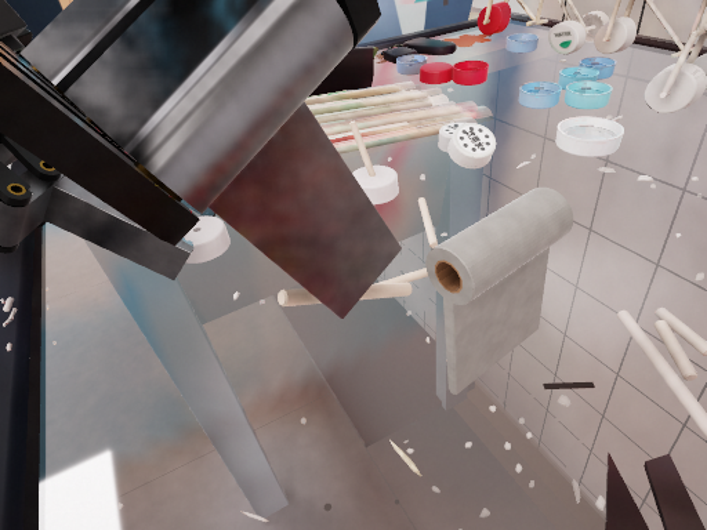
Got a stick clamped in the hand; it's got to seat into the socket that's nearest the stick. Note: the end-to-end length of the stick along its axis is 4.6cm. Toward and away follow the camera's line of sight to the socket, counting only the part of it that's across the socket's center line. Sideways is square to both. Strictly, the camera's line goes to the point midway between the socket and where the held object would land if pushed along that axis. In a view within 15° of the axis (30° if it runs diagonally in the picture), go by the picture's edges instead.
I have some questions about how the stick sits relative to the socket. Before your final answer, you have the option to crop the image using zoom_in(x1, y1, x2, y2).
zoom_in(350, 210, 500, 360)
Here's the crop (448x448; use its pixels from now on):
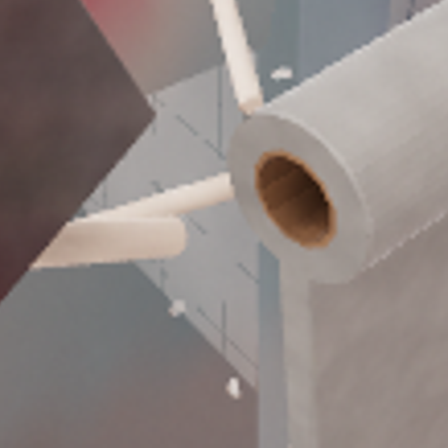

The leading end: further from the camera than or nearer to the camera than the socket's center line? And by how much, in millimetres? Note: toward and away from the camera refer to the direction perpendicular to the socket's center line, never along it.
Further, 5 mm

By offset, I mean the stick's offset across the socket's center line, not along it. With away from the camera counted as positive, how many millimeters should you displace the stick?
-5 mm

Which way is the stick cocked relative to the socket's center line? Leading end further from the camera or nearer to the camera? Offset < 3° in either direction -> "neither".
Further

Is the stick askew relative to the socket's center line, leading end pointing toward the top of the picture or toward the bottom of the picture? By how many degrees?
Down, 18°

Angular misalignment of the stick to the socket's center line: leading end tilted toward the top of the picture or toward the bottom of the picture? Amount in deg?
Down, 18°

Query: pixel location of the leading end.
x=174, y=236

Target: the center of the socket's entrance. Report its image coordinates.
x=294, y=199

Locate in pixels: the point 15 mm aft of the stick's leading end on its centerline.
x=70, y=243

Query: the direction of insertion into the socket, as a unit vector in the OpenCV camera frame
[0.79, -0.44, 0.44]

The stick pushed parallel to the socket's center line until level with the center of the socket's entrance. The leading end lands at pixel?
x=251, y=188
